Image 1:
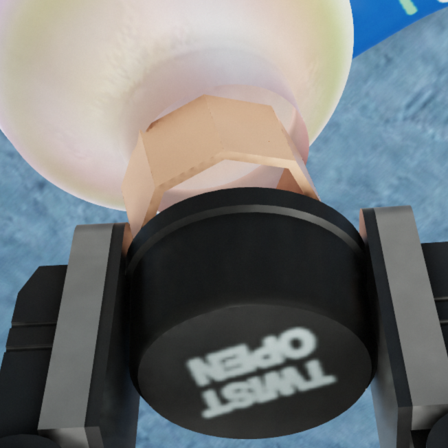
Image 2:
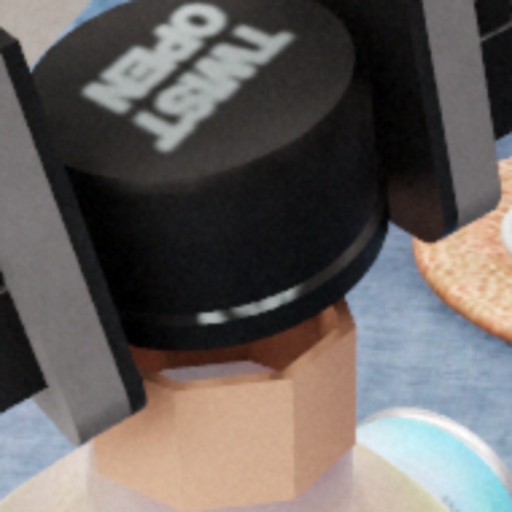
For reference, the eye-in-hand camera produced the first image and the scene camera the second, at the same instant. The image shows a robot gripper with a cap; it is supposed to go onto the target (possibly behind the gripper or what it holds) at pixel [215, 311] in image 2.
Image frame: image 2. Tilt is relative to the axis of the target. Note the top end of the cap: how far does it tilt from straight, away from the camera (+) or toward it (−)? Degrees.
-11°
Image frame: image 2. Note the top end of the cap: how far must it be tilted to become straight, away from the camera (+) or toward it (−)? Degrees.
11°
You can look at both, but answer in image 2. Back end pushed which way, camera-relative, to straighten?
Away from the camera.
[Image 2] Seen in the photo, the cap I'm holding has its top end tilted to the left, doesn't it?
Yes
